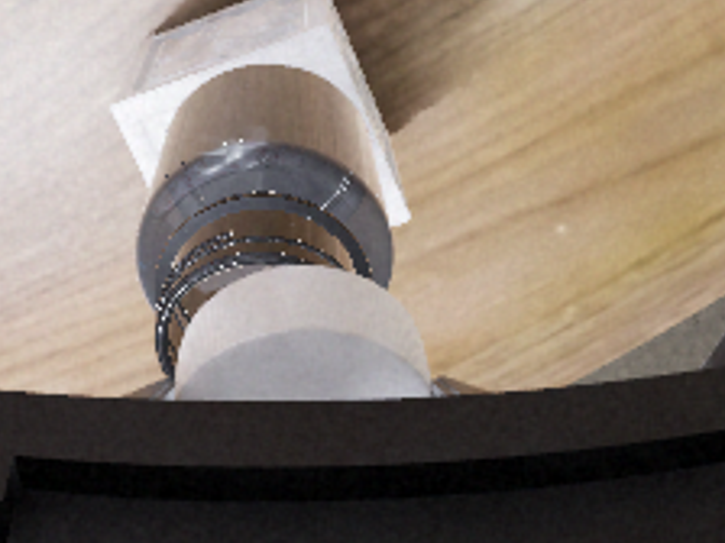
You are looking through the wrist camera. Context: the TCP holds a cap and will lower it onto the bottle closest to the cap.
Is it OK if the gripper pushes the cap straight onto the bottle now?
Not yet. Shift the cap 6.2 mm to the left and 1.5 mm toward the viewer. Then push it straight on.
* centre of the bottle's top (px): x=261, y=346
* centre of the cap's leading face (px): x=301, y=369
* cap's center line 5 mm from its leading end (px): x=302, y=386
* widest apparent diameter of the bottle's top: 215 px
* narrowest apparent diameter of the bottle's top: 173 px
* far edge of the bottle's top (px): x=261, y=429
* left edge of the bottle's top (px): x=152, y=344
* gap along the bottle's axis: 4.2 mm
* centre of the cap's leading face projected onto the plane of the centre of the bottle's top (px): x=301, y=354
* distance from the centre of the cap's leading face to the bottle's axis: 6.3 mm
